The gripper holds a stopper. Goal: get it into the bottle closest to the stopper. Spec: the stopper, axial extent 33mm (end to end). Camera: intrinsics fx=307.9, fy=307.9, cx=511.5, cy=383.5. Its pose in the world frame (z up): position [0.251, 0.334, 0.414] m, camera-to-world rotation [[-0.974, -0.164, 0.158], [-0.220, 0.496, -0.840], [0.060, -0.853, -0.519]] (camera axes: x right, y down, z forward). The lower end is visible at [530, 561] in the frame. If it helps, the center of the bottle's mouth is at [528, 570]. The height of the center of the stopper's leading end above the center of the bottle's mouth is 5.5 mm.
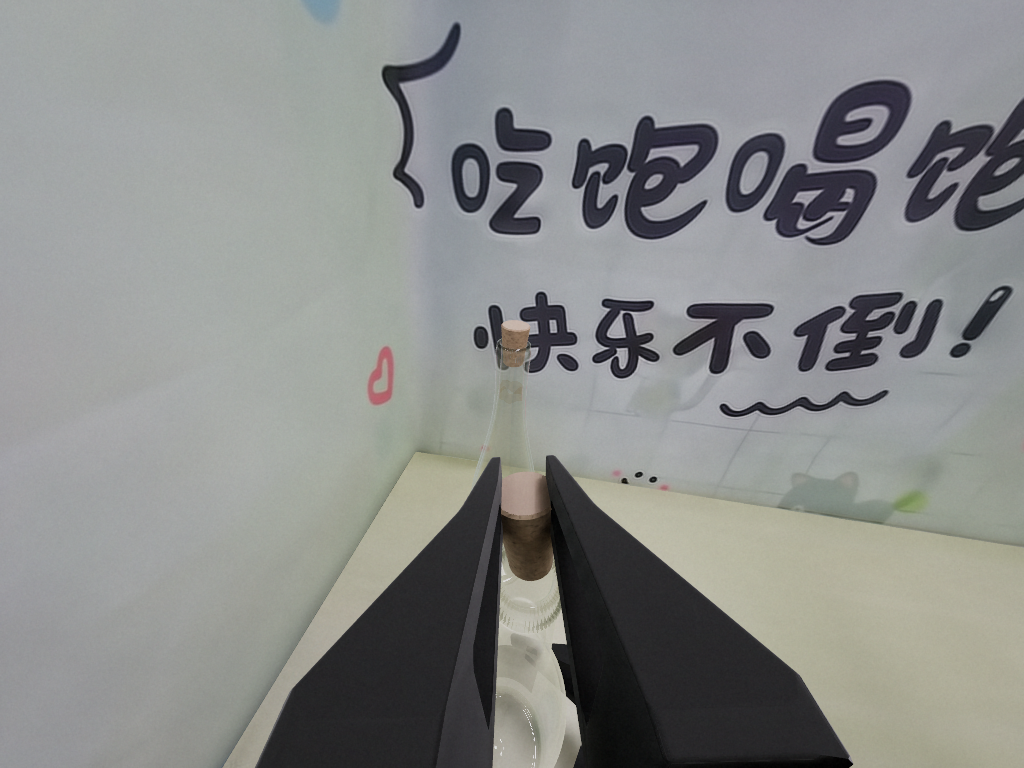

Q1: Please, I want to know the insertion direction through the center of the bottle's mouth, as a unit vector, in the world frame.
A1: [0.00, 0.00, -1.00]

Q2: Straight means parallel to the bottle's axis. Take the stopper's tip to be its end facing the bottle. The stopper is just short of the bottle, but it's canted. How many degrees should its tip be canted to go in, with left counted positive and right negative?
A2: +10°

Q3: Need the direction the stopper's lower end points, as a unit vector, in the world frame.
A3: [-0.18, 0.12, -0.98]

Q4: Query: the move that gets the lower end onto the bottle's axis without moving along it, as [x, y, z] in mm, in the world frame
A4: [0.5, 0.5, 0.0]

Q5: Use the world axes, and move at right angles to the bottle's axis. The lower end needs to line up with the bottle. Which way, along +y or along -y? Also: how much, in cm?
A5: +y, 0.1 cm

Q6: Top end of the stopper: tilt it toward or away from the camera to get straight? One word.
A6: toward

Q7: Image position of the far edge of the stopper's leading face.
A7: [534, 542]

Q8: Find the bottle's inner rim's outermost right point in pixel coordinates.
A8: [556, 577]

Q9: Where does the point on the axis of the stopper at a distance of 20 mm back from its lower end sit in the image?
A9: [527, 521]

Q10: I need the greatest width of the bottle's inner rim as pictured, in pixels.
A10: 60 px

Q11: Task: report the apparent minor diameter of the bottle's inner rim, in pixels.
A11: 55 px

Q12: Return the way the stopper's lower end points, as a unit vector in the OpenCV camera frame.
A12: [0.09, 0.92, 0.38]

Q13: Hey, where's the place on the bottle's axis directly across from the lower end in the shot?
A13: [529, 562]

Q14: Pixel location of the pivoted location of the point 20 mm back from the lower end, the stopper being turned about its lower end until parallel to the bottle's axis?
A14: [536, 529]

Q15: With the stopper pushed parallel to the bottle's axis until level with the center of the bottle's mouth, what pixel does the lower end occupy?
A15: [529, 569]
